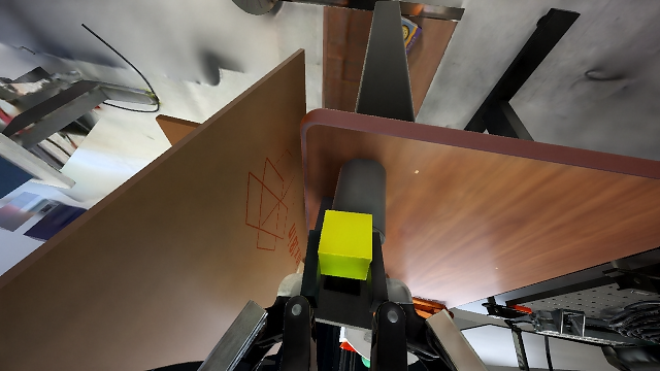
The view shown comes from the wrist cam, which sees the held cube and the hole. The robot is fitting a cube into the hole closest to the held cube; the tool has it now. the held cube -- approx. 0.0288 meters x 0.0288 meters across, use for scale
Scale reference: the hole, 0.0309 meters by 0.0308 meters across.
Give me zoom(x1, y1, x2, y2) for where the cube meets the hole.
zoom(270, 210, 380, 320)
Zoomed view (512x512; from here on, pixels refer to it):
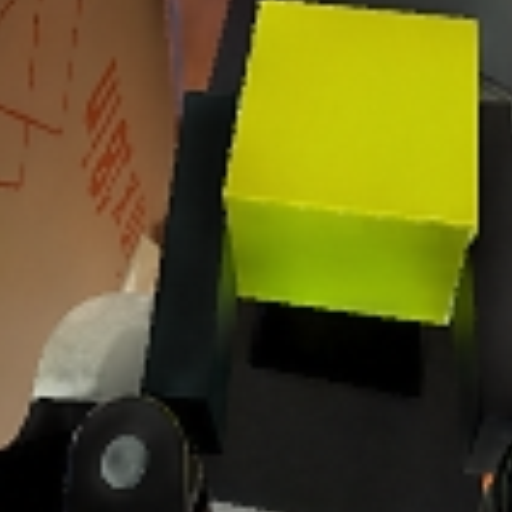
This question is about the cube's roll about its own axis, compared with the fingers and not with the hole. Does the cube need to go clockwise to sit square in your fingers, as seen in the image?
No
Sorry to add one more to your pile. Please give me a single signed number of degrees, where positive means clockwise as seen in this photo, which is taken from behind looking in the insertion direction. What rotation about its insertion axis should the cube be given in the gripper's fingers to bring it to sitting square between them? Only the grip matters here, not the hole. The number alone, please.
-4.7
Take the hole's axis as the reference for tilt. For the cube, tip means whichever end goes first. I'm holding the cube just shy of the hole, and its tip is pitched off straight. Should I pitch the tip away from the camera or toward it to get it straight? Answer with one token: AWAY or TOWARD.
AWAY
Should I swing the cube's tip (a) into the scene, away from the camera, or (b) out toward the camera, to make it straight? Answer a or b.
a
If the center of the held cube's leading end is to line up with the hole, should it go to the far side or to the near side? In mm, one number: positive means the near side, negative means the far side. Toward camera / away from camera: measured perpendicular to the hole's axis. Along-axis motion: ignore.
-2.8
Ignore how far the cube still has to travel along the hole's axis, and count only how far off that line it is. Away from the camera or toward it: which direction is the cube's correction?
Away from the camera.
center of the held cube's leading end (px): [350, 211]
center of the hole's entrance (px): [344, 290]
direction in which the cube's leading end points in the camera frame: [0.02, 0.69, 0.72]
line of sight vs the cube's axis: 25.3°
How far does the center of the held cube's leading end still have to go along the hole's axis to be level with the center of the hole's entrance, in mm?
Can't tell exactly at this size: probably 35 to 55 mm. A closer look would help.
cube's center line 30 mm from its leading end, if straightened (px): [358, 120]
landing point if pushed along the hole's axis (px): [342, 306]
